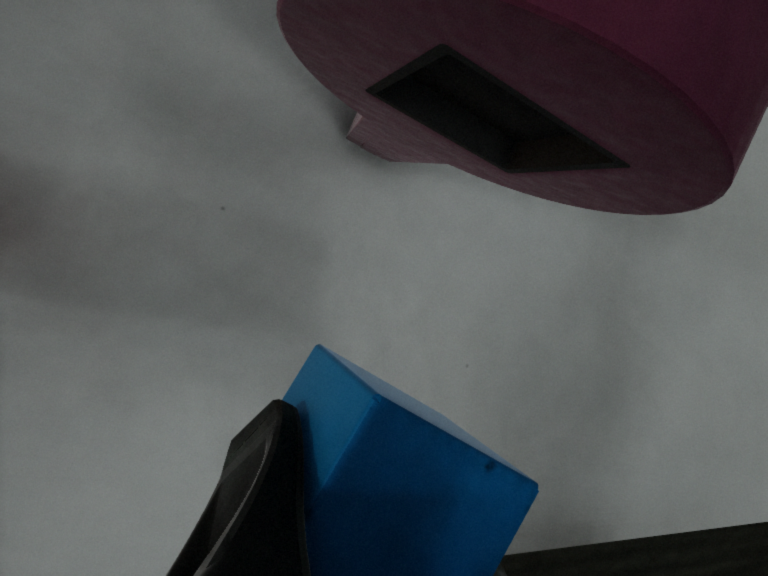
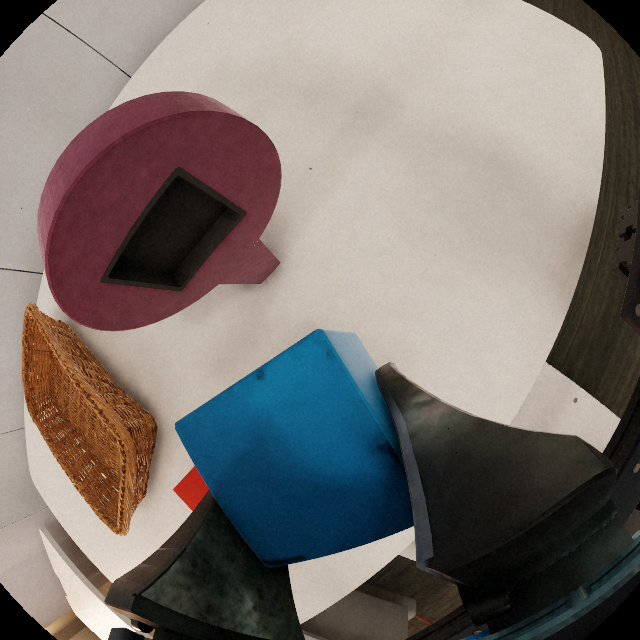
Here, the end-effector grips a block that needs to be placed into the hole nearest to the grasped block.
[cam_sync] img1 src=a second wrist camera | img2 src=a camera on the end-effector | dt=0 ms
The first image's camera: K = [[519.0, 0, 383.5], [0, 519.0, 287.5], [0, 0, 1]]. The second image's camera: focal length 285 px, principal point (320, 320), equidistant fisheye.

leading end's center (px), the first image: (418, 407)
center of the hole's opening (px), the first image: (483, 124)
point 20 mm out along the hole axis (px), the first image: (455, 189)
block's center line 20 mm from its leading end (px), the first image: (379, 475)
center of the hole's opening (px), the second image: (178, 241)
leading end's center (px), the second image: (274, 373)
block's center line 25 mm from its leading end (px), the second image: (316, 442)
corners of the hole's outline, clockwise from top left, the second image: (177, 174), (241, 215), (181, 287), (107, 277)
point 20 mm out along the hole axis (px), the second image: (198, 269)
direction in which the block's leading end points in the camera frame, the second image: [-0.52, -0.83, 0.19]
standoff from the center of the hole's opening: 78.4 mm
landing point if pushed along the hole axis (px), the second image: (156, 219)
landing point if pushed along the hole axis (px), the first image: (543, 128)
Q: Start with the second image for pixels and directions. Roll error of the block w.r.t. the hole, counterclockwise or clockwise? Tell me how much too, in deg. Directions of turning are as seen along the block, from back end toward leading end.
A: 1 deg clockwise
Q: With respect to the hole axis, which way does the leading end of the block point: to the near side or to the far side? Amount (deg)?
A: 0 deg
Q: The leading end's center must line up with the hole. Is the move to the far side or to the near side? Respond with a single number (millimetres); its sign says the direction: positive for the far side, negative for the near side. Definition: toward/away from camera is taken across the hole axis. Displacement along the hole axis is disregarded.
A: 20.9
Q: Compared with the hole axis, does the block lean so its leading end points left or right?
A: right
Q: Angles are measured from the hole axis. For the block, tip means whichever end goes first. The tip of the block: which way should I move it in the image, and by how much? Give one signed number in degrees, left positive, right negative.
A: 11°
